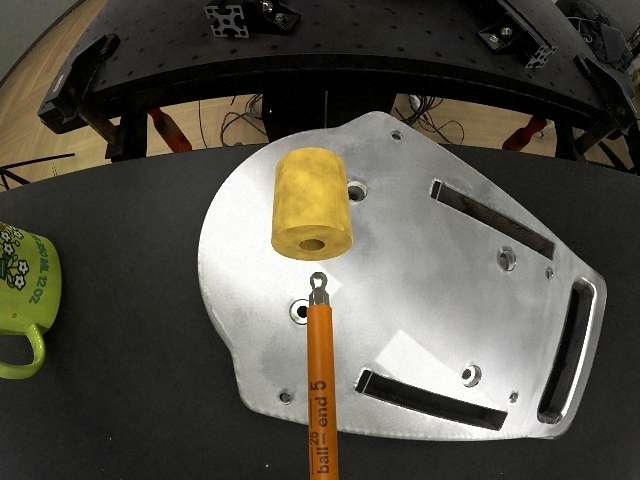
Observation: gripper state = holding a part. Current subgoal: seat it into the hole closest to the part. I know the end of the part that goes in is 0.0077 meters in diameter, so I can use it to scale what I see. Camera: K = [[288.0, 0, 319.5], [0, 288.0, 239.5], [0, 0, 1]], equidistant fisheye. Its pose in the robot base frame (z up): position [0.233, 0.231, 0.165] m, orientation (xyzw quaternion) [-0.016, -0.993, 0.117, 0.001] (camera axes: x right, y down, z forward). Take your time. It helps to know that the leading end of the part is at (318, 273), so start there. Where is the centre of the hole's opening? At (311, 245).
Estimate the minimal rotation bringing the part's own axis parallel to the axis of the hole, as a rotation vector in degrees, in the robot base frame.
[-5, 0, 0]
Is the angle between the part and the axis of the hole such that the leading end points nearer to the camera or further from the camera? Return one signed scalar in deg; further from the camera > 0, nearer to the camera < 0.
5
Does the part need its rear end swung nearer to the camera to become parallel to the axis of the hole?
No
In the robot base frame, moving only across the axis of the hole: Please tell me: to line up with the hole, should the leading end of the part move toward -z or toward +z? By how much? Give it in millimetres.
+z, 0.4 mm
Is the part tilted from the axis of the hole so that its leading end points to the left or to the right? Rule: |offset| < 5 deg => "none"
none
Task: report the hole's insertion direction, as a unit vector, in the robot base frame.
[0.00, -0.97, -0.24]
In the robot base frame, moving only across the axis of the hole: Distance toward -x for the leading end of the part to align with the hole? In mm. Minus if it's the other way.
-1.9
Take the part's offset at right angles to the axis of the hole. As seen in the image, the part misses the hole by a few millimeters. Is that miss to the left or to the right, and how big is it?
To the right, 1.9 mm
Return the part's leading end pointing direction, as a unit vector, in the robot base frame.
[0.00, -0.95, -0.32]
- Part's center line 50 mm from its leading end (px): (323, 434)
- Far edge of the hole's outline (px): (312, 250)
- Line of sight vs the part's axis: 65 deg
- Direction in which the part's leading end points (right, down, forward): [-0.03, -0.85, 0.53]
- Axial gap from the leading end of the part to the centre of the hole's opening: 10.3 mm
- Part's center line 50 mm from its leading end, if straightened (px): (323, 432)
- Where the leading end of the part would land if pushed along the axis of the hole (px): (317, 245)
